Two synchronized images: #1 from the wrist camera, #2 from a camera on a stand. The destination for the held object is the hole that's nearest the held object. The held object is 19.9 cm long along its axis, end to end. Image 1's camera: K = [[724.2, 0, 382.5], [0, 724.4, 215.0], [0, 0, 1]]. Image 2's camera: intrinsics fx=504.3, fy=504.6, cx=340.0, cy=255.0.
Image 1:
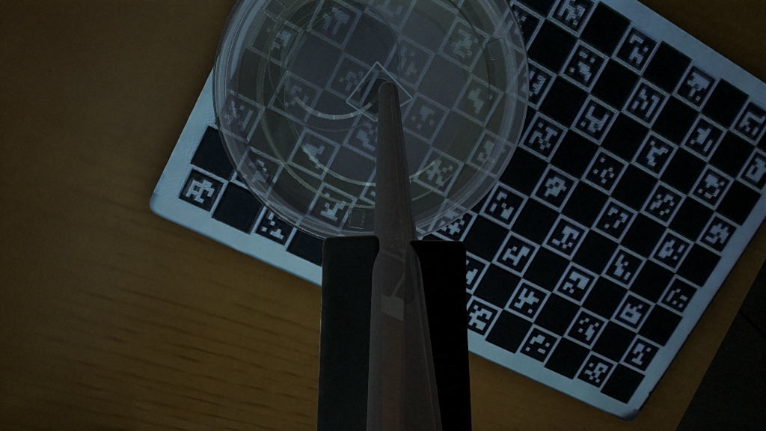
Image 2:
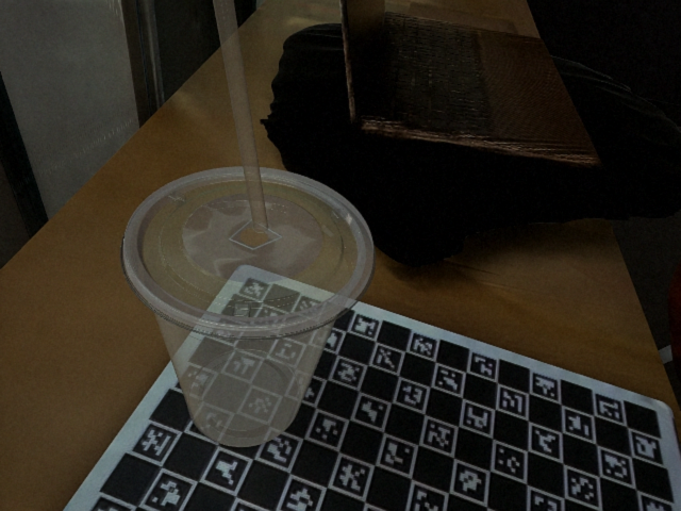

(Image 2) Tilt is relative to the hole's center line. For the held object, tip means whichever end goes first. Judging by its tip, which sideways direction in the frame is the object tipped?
Right

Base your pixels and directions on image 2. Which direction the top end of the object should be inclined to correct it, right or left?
It should be inclined to the right.

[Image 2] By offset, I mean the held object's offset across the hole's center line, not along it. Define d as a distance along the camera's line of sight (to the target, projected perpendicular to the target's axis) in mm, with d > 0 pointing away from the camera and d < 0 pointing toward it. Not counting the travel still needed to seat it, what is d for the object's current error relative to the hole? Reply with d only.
1

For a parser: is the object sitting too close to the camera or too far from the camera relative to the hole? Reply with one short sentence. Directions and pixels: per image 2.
It is too far from the camera.

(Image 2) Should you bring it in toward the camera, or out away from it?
In toward the camera

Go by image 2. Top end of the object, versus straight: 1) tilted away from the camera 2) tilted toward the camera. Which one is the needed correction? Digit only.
1

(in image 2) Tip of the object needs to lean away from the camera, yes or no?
No

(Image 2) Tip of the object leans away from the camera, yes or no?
Yes

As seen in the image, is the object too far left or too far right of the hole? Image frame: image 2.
Too far right

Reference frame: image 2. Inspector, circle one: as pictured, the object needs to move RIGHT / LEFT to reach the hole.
Left
